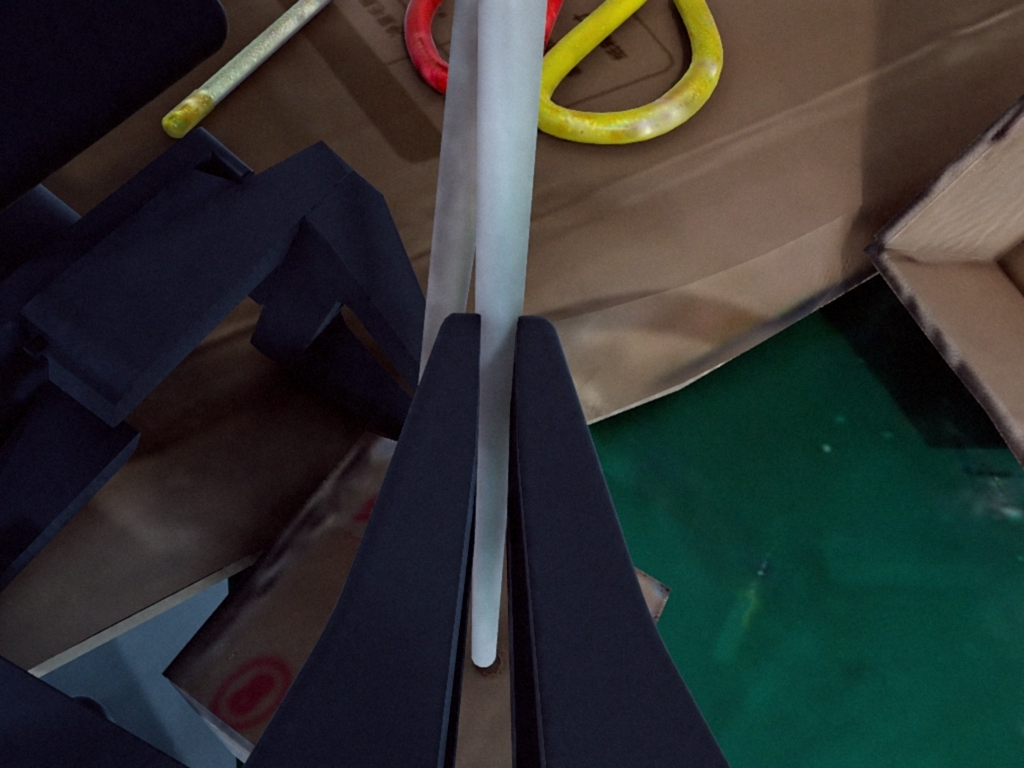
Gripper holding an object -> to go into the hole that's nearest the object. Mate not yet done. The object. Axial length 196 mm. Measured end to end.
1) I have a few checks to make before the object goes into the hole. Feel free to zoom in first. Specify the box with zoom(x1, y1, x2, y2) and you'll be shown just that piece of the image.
zoom(430, 600, 530, 700)
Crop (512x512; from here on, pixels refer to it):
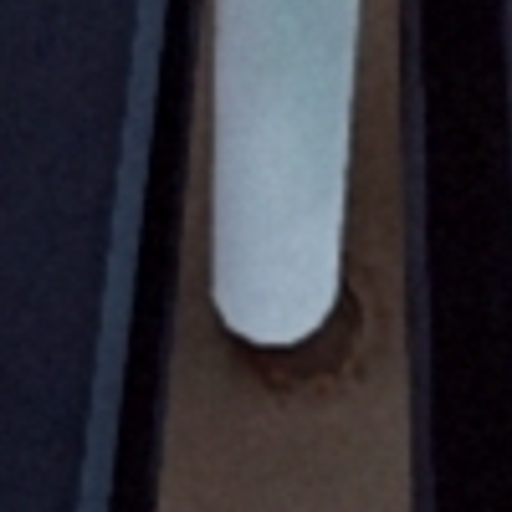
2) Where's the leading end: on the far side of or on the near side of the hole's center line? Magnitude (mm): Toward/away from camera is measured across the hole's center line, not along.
Near side, 0.4 mm
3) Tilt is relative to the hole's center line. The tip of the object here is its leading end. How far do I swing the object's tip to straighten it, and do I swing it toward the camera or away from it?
2°, away from the camera
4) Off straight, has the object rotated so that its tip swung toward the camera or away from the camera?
Toward the camera
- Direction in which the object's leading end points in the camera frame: [-0.04, 0.58, 0.81]
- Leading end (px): [274, 287]
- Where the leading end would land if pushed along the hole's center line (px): [265, 321]
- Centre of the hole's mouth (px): [305, 321]
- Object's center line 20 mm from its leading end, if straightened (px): [314, 128]
